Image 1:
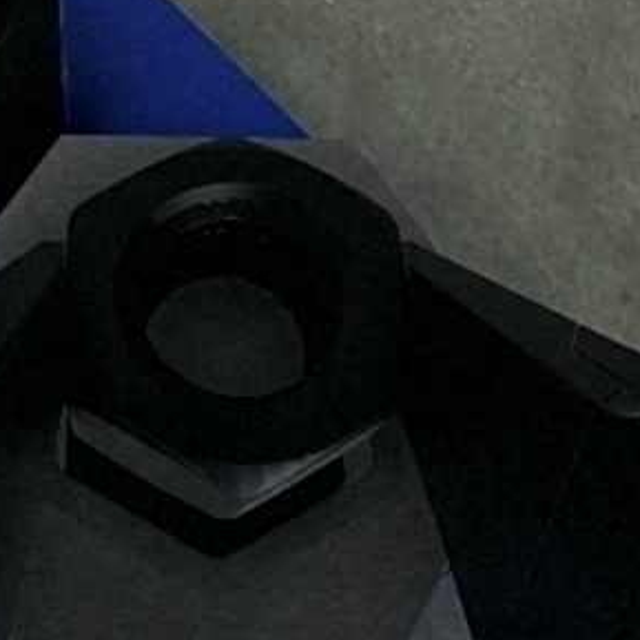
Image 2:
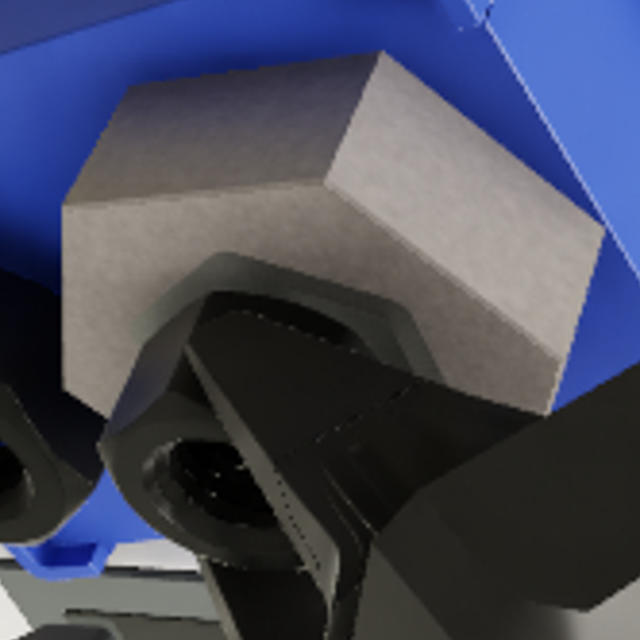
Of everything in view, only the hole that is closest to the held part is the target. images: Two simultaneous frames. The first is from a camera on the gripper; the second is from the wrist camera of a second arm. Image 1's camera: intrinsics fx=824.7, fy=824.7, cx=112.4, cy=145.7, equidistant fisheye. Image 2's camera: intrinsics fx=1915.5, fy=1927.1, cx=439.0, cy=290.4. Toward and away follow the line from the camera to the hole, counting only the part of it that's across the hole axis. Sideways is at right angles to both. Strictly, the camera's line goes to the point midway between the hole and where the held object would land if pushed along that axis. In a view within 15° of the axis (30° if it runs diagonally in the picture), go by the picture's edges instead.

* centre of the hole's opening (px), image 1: (215, 384)
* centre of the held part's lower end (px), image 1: (220, 361)
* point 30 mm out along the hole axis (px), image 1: (241, 309)
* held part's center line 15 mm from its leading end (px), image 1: (231, 327)
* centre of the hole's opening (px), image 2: (297, 378)
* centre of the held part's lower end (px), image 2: (277, 373)
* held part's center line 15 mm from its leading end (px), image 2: (250, 442)
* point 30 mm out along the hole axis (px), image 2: (240, 517)
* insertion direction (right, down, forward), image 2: [0.26, -0.72, 0.65]
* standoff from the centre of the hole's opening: 0.8 mm
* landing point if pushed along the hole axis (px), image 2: (279, 370)
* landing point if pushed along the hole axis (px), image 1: (219, 362)
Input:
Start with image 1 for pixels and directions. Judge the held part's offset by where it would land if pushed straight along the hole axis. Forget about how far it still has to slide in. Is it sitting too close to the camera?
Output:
No
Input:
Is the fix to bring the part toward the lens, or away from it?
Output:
Toward the lens, 3.4 mm.
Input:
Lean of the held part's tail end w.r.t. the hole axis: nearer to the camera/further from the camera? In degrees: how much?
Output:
1° nearer
